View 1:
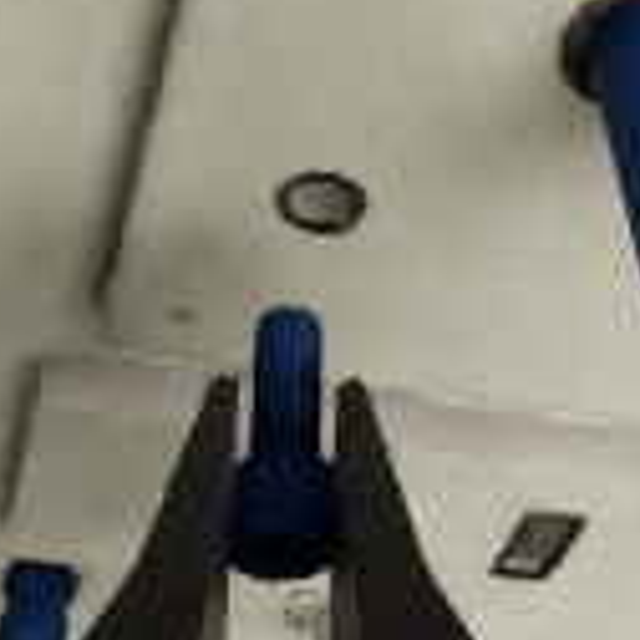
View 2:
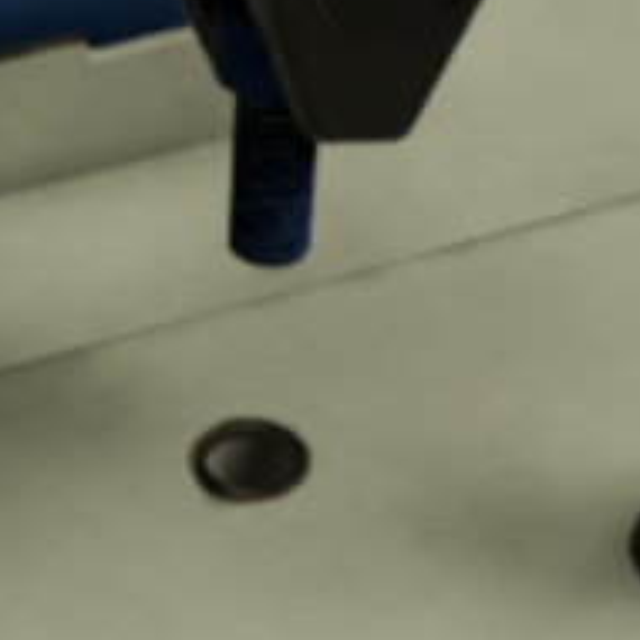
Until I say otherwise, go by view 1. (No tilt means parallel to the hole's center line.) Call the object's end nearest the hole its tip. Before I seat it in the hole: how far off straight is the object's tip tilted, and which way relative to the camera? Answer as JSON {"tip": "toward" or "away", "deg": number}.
{"tip": "away", "deg": 2}
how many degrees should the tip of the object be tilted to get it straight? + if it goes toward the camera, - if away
+2°
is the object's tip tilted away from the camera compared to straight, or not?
yes
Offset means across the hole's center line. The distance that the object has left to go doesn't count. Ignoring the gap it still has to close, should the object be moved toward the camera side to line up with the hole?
No
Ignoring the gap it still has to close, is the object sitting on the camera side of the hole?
Yes
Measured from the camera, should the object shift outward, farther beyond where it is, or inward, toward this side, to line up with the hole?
Outward
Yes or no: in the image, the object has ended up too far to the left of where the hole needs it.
Yes
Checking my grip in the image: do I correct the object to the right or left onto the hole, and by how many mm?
Right, 3.6 mm
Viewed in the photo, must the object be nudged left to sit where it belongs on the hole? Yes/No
No
